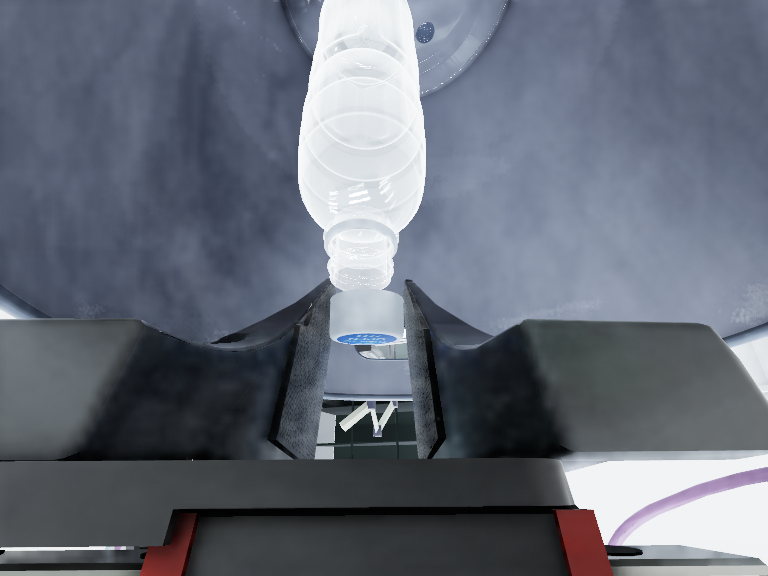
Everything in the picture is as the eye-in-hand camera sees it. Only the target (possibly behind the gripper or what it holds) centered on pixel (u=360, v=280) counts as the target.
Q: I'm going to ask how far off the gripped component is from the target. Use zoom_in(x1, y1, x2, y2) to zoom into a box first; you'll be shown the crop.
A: zoom_in(320, 230, 440, 350)
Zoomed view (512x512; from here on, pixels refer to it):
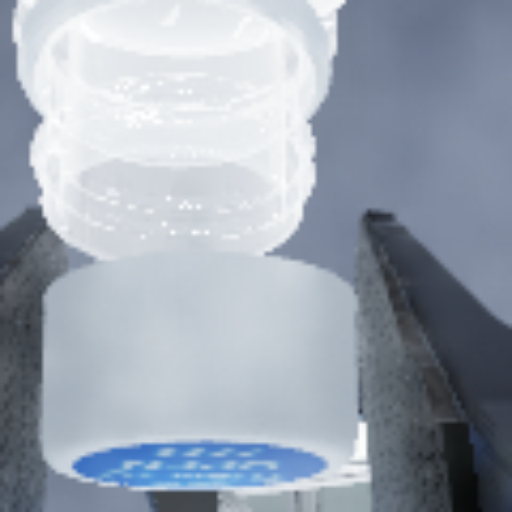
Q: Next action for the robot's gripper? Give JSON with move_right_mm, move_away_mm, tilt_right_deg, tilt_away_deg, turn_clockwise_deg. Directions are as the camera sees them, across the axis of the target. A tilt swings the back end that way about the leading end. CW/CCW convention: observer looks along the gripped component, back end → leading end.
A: {"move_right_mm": -2.8, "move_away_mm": -9.1, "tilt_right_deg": 0, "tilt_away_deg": -8, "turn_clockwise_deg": 0}
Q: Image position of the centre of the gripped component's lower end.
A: (200, 302)
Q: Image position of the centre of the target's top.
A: (172, 214)
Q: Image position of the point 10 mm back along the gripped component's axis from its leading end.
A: (200, 401)
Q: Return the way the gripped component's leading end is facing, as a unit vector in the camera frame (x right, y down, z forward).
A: [-0.02, -0.94, 0.34]
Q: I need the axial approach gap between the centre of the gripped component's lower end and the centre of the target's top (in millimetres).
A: 4.9
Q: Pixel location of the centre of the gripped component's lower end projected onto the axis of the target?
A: (171, 259)
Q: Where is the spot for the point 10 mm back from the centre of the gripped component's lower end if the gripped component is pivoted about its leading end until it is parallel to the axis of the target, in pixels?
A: (200, 396)
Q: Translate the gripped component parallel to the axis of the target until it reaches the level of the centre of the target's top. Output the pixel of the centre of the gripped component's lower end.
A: (200, 259)
